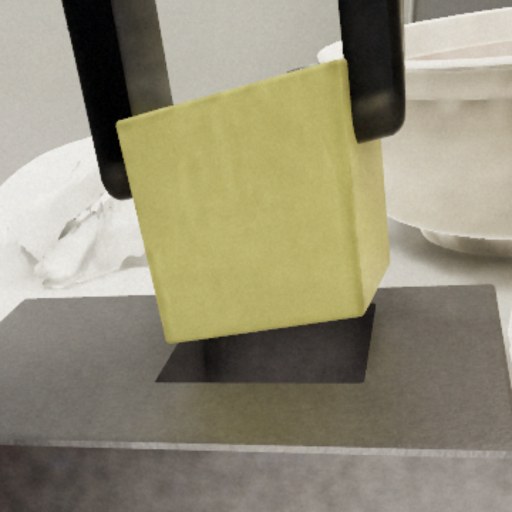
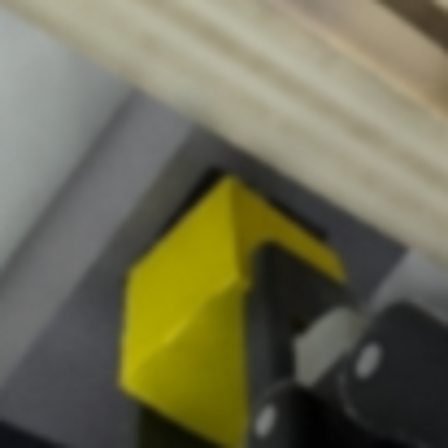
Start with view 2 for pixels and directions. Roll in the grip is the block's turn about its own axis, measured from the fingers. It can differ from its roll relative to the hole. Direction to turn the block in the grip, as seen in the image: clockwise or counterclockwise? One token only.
counterclockwise
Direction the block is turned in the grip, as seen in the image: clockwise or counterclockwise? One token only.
clockwise
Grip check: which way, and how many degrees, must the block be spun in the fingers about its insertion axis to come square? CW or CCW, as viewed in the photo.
CCW 5.0°
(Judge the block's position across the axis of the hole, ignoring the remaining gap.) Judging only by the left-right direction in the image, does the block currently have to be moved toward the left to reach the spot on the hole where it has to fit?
Yes
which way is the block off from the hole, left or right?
right
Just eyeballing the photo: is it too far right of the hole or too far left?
It's too far right.
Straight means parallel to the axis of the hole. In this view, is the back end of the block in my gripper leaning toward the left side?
Yes
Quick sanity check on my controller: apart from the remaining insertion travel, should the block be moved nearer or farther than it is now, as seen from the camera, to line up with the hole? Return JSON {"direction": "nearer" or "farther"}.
{"direction": "farther"}
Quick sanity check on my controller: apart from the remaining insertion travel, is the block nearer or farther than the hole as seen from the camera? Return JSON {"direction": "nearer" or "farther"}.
{"direction": "nearer"}
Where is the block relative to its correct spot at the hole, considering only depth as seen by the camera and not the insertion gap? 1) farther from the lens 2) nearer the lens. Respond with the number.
2
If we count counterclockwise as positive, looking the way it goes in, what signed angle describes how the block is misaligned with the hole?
-4.4°
